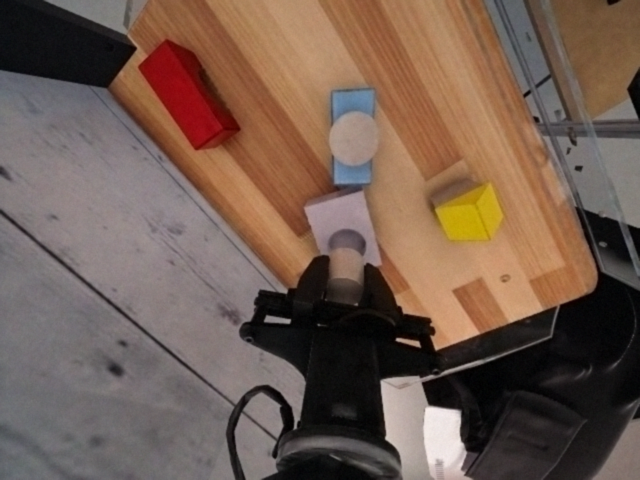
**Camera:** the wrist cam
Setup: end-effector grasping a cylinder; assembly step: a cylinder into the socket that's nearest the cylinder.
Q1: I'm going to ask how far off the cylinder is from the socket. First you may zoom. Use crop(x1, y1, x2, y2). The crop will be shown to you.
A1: crop(280, 200, 380, 300)
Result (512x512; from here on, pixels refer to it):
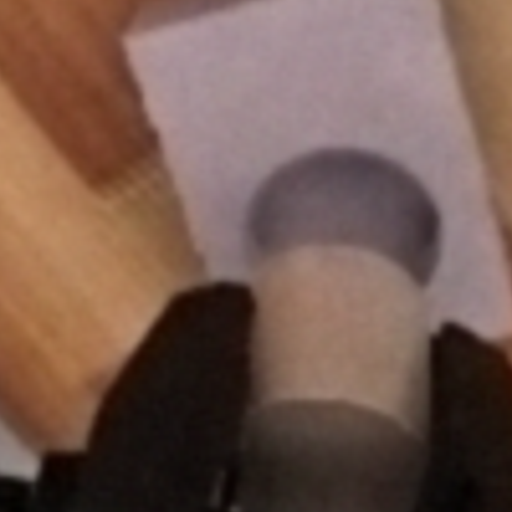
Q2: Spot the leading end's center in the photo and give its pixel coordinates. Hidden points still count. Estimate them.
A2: (332,317)
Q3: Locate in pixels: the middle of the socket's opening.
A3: (340,239)
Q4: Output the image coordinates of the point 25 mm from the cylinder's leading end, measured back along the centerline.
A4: (323,448)
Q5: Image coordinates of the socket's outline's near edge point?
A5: (346,147)
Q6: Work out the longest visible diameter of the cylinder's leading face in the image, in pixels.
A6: 196 px
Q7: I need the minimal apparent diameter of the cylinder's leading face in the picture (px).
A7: 143 px
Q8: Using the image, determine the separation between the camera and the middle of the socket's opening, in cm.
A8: 20.1 cm
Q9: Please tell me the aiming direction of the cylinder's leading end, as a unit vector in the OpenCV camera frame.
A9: [0.13, -0.61, 0.78]
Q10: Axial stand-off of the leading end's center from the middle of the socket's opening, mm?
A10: 24 mm
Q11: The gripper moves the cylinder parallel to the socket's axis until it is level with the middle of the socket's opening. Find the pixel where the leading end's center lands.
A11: (336,244)
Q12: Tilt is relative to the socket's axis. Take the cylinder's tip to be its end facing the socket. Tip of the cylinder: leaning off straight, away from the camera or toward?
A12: Toward
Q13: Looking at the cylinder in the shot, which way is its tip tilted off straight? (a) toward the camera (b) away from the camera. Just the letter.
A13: a
